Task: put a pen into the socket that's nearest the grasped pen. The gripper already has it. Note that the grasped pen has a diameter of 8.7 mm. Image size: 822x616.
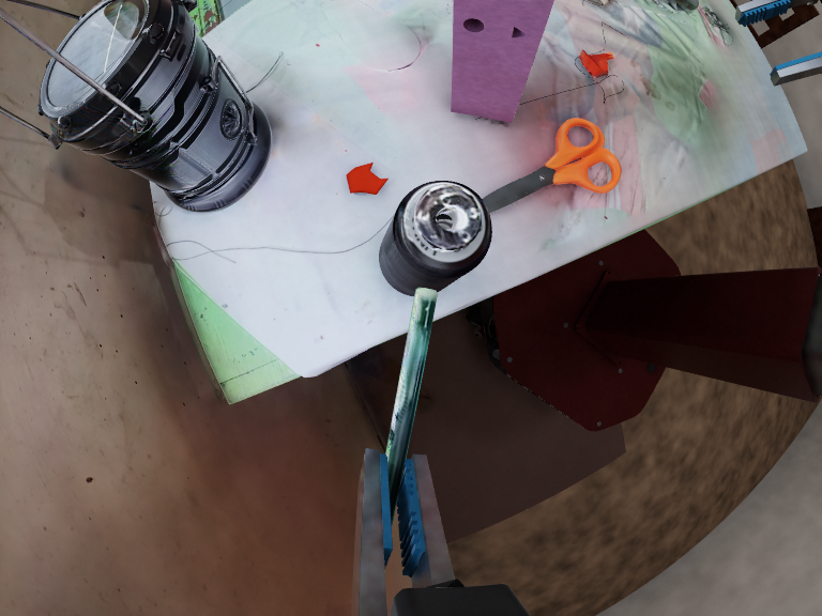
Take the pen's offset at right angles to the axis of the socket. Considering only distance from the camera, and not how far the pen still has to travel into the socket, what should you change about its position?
Move it farther from the camera
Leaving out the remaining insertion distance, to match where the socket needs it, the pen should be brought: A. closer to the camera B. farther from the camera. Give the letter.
B
